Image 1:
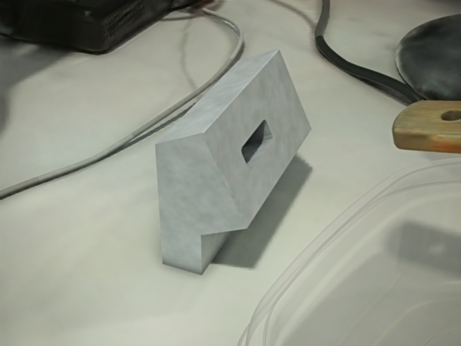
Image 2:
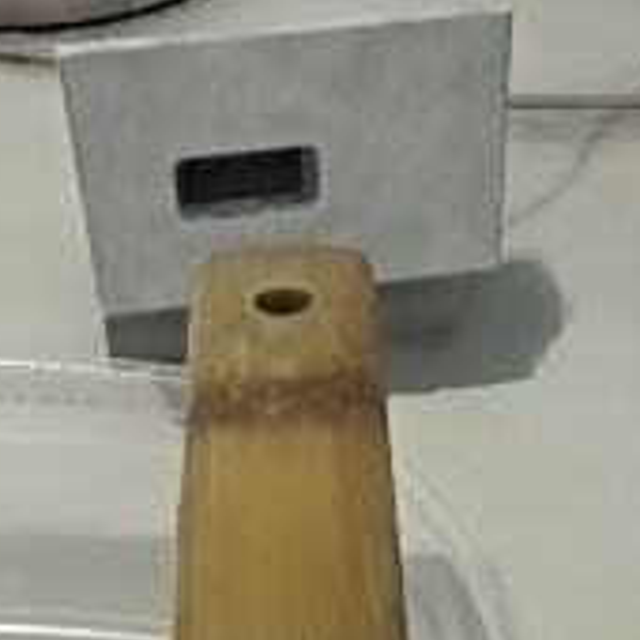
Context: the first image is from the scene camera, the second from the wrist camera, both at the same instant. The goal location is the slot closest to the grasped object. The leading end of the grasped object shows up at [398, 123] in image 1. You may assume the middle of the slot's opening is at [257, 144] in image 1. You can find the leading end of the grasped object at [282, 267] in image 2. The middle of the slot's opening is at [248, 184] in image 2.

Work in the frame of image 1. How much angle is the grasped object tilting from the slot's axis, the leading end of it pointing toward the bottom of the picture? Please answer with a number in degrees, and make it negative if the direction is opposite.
-14.4
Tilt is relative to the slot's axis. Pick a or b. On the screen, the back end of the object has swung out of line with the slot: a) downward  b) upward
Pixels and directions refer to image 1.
a
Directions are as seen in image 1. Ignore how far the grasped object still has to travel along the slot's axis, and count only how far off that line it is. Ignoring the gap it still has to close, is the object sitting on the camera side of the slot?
Yes
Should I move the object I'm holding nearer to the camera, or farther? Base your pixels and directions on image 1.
I should move it farther.
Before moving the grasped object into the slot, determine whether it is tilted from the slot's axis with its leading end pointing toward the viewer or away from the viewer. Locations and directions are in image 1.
away
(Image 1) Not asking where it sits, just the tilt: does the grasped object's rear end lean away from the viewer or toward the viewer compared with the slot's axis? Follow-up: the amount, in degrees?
5.1° toward
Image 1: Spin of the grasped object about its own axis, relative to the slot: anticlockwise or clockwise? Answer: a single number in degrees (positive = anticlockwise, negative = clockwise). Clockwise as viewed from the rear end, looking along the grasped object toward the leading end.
-0.9
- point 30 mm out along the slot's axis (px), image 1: [327, 129]
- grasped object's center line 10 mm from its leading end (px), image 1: [426, 125]
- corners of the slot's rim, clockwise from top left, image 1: [265, 117], [274, 139], [250, 172], [240, 149]
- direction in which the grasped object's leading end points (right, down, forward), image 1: [-0.81, -0.10, 0.58]
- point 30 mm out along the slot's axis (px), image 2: [275, 214]
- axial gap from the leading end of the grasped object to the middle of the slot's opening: 57 mm
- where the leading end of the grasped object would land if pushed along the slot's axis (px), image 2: [229, 199]
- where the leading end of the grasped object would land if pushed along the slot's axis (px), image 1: [256, 153]
